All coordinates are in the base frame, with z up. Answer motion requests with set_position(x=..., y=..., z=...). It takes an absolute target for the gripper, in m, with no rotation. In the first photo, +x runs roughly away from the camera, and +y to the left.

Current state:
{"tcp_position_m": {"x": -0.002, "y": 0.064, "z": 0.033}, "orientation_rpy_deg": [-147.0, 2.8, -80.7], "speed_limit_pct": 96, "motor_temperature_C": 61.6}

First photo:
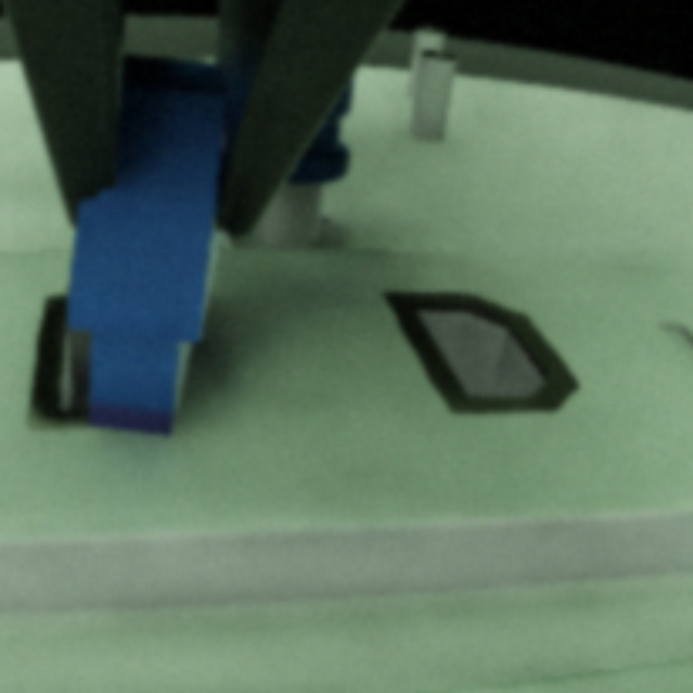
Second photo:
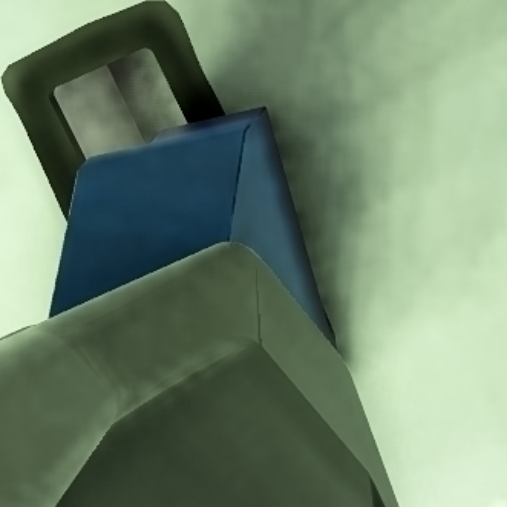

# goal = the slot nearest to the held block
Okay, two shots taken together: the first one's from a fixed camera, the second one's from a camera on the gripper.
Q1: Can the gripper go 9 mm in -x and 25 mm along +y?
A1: set_position(x=-0.011, y=0.089, z=0.033)
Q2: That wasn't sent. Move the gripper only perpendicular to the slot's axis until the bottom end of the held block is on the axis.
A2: set_position(x=0.002, y=0.069, z=0.033)
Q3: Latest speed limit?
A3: 96%
